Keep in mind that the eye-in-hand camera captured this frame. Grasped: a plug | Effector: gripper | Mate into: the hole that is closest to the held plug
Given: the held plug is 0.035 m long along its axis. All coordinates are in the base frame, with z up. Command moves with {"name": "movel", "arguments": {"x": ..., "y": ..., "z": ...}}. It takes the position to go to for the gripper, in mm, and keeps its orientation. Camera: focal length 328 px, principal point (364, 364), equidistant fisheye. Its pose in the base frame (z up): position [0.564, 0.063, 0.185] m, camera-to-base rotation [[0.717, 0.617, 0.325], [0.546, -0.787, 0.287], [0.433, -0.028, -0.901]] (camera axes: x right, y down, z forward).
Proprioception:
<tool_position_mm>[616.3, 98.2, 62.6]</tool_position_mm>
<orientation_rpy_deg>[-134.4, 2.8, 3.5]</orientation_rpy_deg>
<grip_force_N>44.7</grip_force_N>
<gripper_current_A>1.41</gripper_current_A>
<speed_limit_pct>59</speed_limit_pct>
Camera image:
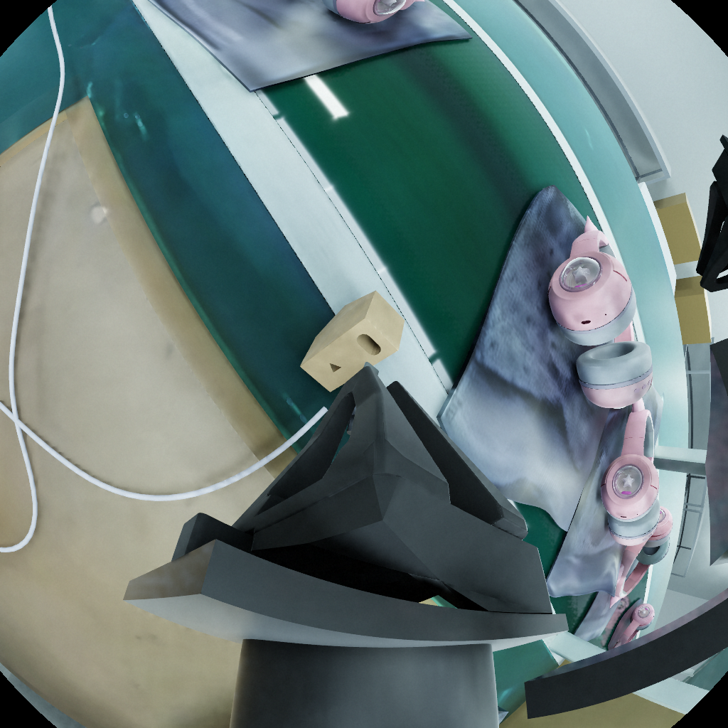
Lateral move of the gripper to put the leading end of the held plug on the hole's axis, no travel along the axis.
{"name": "movel", "arguments": {"x": 610.6, "y": 98.7, "z": 63.4}}
